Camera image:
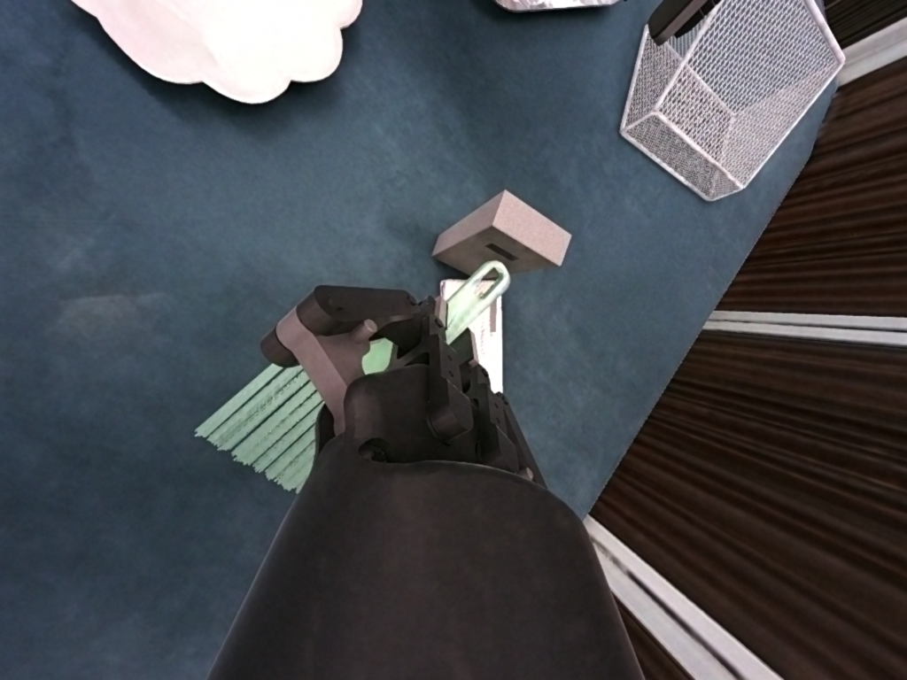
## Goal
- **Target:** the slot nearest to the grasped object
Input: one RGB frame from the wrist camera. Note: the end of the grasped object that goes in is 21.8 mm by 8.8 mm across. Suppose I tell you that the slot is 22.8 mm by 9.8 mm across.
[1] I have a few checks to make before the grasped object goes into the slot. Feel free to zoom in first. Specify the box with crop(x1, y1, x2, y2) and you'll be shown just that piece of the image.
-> crop(400, 210, 580, 390)
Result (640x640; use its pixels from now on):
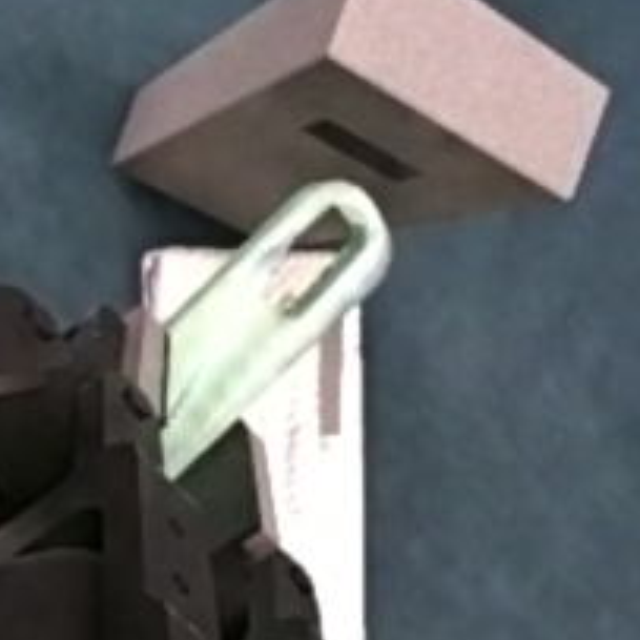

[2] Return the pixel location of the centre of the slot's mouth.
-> (362, 151)

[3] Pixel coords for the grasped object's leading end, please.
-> (368, 207)

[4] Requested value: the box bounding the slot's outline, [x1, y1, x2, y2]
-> [299, 118, 425, 182]

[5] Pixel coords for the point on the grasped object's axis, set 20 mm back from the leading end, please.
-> (290, 281)

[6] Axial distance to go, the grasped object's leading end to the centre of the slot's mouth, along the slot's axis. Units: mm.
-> 9.4 mm

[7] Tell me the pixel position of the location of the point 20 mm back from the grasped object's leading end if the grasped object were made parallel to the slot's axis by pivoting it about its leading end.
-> (331, 308)

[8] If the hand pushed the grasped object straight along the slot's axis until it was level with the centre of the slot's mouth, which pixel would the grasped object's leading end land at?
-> (385, 160)

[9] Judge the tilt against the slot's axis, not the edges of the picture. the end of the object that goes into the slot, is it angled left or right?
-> right

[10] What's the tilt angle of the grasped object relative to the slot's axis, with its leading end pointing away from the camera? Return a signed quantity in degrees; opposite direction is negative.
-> 3.8

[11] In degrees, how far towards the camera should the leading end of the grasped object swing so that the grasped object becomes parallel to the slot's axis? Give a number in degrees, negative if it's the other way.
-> 3.8
